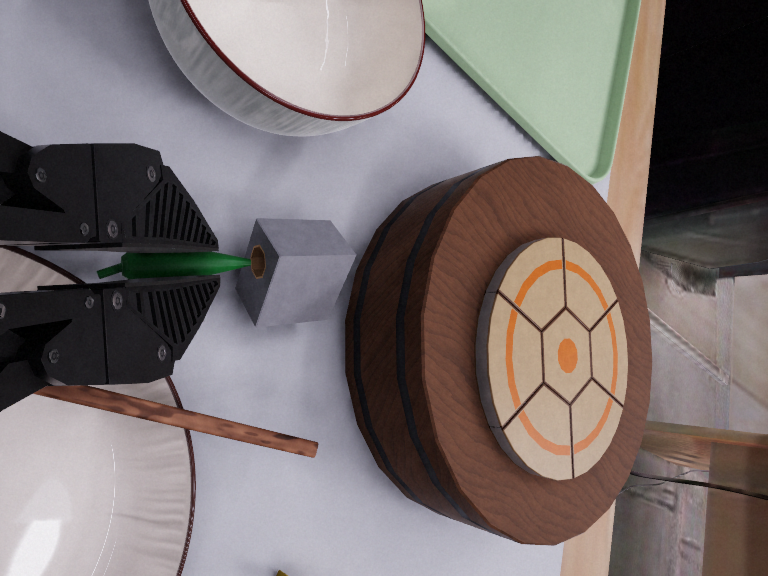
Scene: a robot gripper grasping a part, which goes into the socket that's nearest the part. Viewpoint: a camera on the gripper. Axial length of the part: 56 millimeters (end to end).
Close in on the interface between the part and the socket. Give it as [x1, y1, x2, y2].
[140, 200, 300, 360]
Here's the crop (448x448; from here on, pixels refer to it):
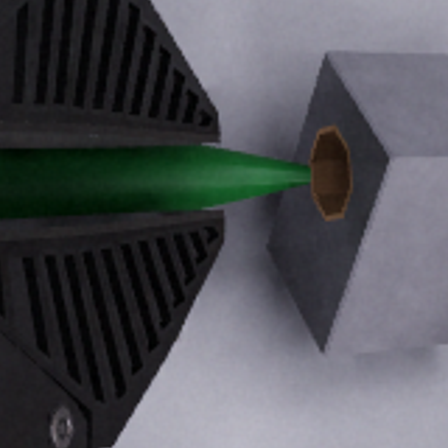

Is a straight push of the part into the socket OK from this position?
Not yet. Swing the part's back end 7.9 deg towards the camera, pivoting on its leading end. Then slide it straight in.

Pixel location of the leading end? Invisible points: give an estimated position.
(309, 174)

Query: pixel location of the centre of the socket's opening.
(330, 173)

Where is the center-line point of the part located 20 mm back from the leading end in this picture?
(169, 178)

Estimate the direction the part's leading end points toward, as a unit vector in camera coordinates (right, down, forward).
[0.86, -0.06, 0.51]

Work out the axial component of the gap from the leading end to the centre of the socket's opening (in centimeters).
0.36 cm

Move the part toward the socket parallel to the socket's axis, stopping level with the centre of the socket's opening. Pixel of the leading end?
(332, 173)
